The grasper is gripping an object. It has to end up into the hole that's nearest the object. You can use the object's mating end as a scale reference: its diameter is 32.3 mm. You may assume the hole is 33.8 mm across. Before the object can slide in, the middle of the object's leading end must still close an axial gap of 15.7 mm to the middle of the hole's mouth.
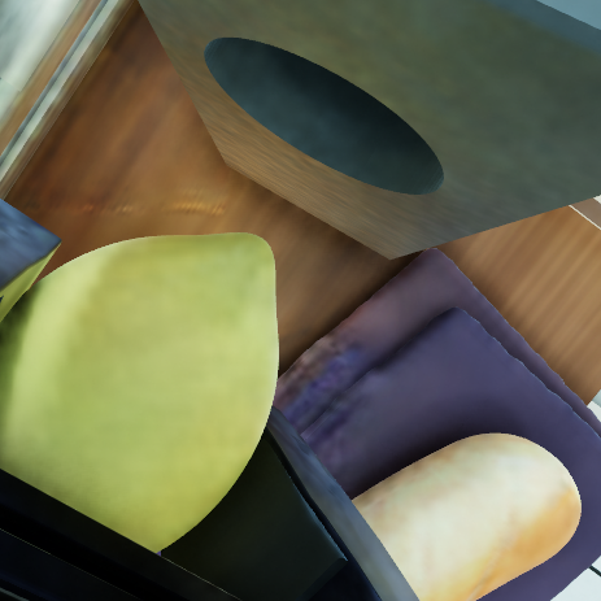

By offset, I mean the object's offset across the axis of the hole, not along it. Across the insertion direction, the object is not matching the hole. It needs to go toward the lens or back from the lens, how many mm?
Toward the lens, 2.1 mm.

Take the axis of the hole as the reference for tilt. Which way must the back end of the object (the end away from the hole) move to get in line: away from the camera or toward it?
Toward it

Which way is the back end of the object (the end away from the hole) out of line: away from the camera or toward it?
Away from the camera

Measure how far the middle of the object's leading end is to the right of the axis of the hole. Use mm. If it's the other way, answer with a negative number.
+2.0

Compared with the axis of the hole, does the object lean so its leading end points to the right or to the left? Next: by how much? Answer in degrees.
11° right

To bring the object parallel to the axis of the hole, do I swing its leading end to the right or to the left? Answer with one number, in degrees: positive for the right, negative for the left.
-11
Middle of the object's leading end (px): (264, 240)
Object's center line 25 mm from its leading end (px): (145, 369)
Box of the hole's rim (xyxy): [204, 37, 443, 194]
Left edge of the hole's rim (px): (204, 58)
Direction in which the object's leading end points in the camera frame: [0.66, -0.72, -0.23]
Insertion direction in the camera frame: [0.52, -0.85, -0.10]
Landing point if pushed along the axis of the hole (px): (329, 137)
